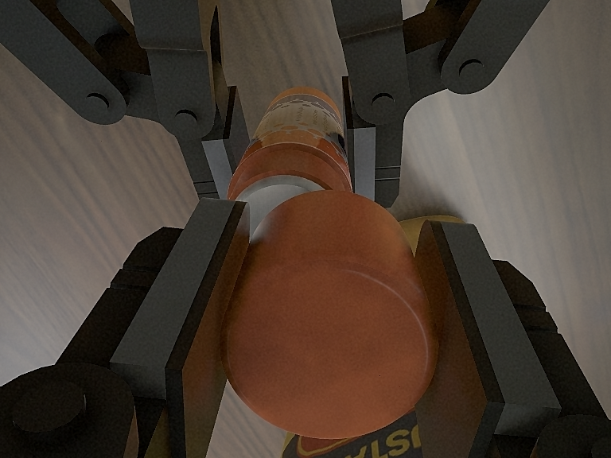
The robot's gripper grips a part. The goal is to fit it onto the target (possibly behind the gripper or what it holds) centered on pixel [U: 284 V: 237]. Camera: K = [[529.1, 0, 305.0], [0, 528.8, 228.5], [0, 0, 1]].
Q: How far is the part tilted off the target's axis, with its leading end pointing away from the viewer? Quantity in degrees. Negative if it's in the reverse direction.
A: 1
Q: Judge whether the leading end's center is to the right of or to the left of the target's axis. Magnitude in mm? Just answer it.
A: Right, 8.3 mm
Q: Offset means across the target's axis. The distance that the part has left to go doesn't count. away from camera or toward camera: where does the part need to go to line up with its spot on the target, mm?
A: away from camera, 0.9 mm
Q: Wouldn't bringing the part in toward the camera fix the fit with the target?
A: No
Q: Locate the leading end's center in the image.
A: (329, 268)
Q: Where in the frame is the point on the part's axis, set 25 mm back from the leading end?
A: (327, 360)
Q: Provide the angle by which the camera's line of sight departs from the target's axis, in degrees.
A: 25 degrees
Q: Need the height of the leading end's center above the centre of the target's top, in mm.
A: 12.7 mm
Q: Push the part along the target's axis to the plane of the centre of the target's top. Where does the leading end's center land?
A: (328, 236)
